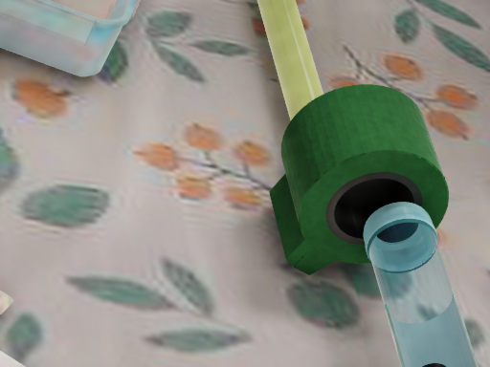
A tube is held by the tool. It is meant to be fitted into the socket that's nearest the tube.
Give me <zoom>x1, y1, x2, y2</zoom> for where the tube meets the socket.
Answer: <zoom>210, 87, 490, 367</zoom>
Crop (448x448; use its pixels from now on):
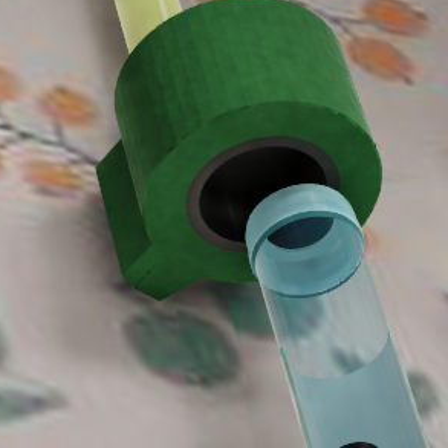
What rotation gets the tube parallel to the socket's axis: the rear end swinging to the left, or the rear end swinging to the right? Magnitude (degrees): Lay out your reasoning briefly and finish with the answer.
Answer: Leading end at (298, 221)
50 mm back along its center line: (336, 347)
If it were straight, that would be at (338, 349)
The difference has a component of 0.9 px to the left
At about 3.77 px/mm, that's 0.9 / 3.77 = 0.2 mm
Its rear end leans asin(0.2 / 50) = 0° that way
Answer: 0°
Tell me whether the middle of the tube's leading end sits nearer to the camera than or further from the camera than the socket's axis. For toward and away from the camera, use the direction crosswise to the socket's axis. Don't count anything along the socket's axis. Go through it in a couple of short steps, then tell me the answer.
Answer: Leading end at (298, 221), socket at (263, 195)
Gap along the axis ≈ 4.1 mm
Pushed straight in, it lands at (295, 211)
Its miss has a component of 25.3 px further from the camera
Scale that way ≈ 2.55 px/mm
Offset = 25.3 / 2.55 = 9.9 mm
Answer: further
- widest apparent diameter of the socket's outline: 131 px
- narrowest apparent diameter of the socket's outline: 92 px
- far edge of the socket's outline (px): (276, 239)
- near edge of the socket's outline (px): (248, 150)
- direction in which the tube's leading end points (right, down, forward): [-0.15, -0.65, 0.75]
